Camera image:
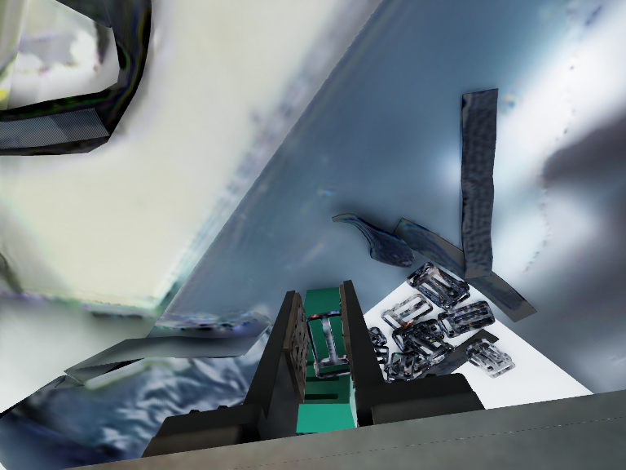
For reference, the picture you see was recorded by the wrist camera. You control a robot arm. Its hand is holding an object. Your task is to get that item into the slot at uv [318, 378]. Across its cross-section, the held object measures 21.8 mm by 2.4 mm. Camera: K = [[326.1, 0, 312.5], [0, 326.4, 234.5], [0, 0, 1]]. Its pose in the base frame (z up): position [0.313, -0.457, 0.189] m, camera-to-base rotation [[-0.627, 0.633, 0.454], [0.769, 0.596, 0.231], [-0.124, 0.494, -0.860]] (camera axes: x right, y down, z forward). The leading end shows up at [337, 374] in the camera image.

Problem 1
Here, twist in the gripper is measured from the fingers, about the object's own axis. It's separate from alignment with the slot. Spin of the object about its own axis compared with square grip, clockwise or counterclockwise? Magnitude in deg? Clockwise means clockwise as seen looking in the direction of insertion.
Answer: 2 degrees counterclockwise
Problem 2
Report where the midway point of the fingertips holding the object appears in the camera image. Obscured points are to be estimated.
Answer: [324, 310]
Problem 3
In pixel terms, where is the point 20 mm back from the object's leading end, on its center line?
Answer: [329, 341]
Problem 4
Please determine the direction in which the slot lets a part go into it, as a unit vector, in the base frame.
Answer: [0.63, 0.78, 0.00]
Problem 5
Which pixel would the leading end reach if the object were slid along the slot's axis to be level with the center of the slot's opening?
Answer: [339, 381]
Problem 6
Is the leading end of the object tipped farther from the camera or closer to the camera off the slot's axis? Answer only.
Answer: Closer
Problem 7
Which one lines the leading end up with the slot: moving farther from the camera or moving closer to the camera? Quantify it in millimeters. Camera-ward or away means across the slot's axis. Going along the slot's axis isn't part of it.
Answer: 5.3 mm farther
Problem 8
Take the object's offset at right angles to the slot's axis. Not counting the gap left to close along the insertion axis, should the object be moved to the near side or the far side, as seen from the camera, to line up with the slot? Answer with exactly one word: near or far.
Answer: far
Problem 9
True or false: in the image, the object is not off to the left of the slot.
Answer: True
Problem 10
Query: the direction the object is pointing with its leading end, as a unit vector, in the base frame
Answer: [0.58, 0.79, 0.22]
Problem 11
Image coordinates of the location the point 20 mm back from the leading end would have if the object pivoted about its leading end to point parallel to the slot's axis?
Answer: [330, 347]
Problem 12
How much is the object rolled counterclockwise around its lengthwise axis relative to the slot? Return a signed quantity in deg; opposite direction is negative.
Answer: 9
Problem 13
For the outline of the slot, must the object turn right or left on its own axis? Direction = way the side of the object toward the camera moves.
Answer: Left
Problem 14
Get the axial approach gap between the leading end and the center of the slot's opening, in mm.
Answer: 5.2
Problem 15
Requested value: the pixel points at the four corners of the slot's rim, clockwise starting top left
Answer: [298, 377], [339, 375], [338, 380], [297, 381]
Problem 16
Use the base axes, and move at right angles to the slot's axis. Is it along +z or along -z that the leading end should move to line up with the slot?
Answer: -z
